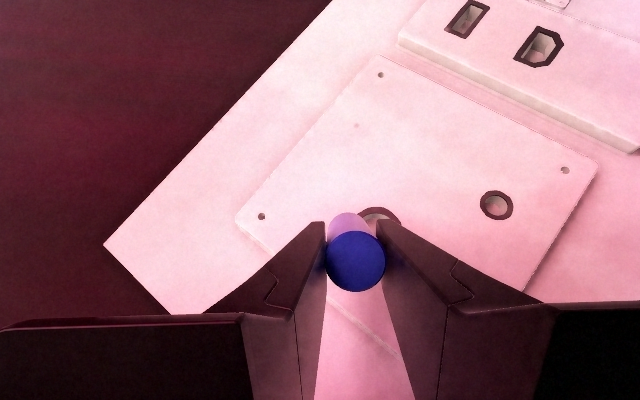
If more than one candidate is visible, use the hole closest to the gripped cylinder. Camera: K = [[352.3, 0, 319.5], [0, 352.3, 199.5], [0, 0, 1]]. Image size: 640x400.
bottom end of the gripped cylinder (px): (347, 232)
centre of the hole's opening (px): (375, 232)
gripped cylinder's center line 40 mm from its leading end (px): (353, 253)
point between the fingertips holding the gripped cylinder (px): (345, 236)
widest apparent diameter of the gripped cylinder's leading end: 41 px
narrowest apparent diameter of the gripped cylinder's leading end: 40 px
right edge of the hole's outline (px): (396, 230)
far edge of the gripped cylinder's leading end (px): (346, 212)
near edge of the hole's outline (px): (378, 252)
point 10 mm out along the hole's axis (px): (375, 225)
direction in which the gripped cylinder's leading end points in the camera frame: [0.04, -0.06, 1.00]
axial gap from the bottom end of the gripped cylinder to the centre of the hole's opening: 7.4 mm
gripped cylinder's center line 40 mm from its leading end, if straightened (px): (338, 195)
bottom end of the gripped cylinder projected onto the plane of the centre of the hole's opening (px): (349, 237)
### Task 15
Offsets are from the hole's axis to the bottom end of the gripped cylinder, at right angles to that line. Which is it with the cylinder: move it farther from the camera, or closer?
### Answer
Move it farther from the camera, 0.9 mm.
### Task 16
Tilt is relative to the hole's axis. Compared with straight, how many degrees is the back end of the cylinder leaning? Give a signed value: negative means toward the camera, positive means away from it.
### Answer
-24°
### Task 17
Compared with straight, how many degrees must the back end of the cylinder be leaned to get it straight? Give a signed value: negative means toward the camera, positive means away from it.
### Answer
+24°
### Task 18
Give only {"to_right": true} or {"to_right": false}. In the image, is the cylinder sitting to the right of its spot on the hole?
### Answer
{"to_right": false}
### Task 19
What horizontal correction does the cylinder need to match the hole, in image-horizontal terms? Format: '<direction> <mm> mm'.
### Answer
right 11.1 mm
